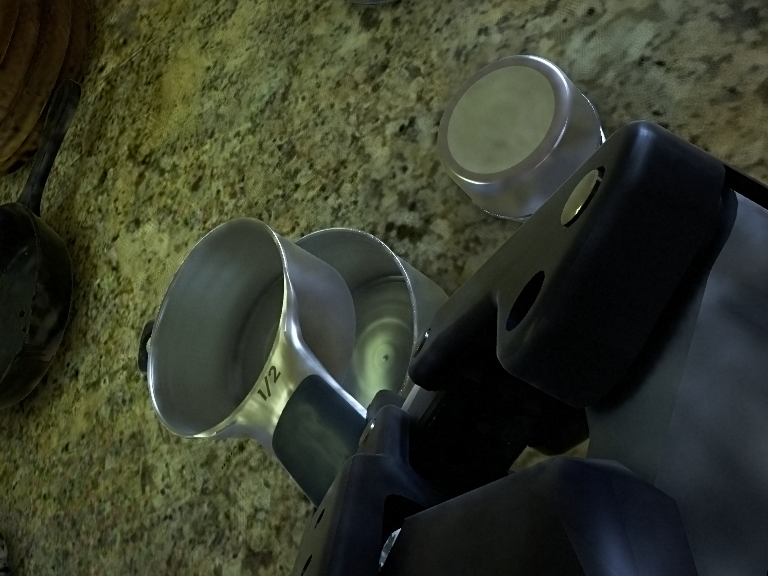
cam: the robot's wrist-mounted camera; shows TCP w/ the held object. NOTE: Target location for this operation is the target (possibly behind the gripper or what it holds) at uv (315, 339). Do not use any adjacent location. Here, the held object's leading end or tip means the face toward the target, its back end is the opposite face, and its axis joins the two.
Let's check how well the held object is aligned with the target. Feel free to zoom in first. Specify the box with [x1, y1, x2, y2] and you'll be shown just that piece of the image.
[100, 90, 510, 500]
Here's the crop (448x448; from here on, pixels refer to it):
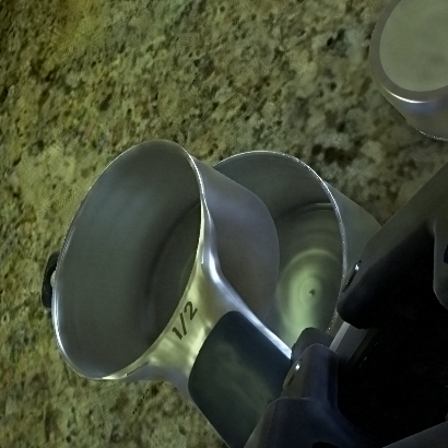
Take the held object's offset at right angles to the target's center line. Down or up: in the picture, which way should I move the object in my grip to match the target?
up
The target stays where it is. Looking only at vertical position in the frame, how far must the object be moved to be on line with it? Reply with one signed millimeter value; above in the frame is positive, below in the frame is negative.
+4.9 mm
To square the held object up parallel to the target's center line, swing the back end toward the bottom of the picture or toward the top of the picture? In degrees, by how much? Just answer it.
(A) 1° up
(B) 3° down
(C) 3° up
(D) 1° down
B
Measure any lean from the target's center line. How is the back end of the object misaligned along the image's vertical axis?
Tilted up
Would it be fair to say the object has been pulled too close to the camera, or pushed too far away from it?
pushed
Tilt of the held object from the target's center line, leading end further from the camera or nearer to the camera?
nearer
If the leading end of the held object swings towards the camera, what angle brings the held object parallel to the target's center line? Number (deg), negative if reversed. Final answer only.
-7
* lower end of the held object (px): (209,281)
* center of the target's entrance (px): (235,272)
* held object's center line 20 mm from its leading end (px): (160,266)
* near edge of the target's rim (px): (338,297)
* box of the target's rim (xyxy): [149, 153, 341, 402]
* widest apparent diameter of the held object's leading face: 200 px
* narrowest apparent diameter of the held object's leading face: 126 px
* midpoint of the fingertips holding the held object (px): (309,418)
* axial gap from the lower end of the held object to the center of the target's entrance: 7.0 mm
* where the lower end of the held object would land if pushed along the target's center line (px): (223,284)
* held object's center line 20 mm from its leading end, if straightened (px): (164,271)
